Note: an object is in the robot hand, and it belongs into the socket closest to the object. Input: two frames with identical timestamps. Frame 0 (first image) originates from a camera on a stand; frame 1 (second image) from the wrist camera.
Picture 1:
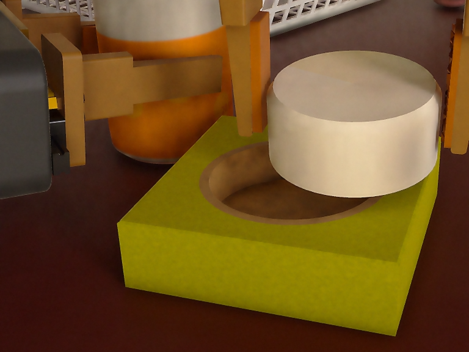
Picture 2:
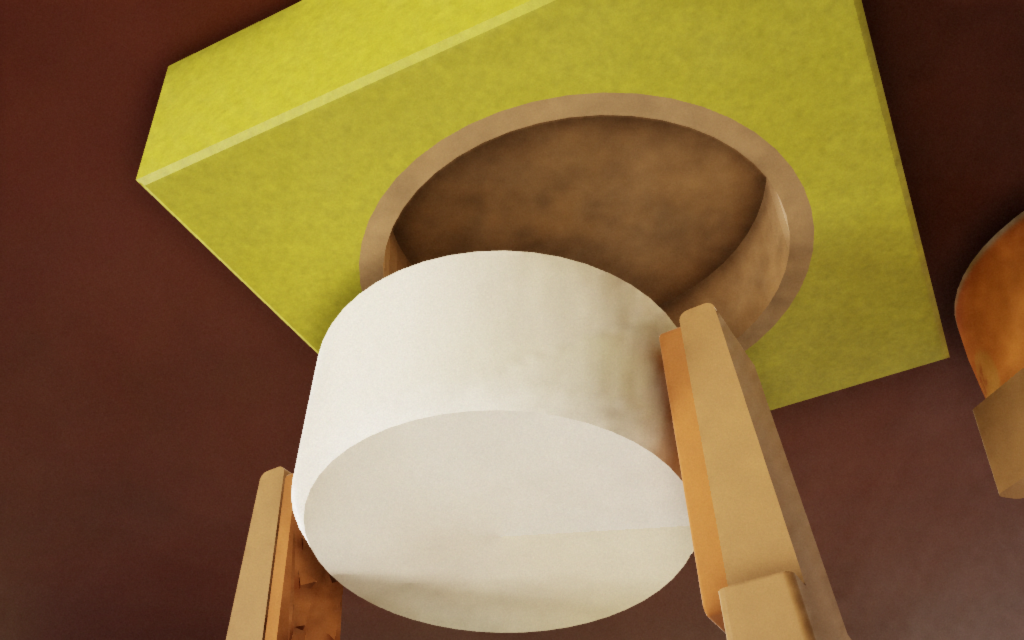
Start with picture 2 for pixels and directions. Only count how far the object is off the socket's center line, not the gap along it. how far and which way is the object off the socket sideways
12.3 mm left
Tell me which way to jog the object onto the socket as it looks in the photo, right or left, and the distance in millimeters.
Right, 12.3 millimeters
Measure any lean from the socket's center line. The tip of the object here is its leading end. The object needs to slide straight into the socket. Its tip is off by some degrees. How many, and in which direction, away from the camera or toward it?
5 degrees, away from the camera.
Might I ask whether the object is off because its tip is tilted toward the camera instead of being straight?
No
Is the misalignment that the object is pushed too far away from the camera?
Yes
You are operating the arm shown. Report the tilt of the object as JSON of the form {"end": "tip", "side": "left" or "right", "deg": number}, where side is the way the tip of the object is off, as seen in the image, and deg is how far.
{"end": "tip", "side": "right", "deg": 3}
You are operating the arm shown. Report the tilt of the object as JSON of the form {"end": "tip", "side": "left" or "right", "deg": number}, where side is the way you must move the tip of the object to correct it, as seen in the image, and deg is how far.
{"end": "tip", "side": "left", "deg": 3}
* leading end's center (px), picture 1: (351, 151)
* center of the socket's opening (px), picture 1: (293, 177)
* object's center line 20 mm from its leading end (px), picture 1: (353, 93)
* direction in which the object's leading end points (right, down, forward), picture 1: [0.06, 0.84, 0.53]
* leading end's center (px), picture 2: (504, 391)
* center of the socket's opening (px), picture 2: (586, 276)
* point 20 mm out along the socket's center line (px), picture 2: (602, 400)
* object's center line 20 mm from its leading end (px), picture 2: (501, 514)
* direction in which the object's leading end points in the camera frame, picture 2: [0.01, -0.71, 0.71]
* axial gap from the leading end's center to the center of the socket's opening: 7.0 mm
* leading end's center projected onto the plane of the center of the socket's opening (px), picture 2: (502, 351)
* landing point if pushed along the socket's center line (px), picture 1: (351, 171)
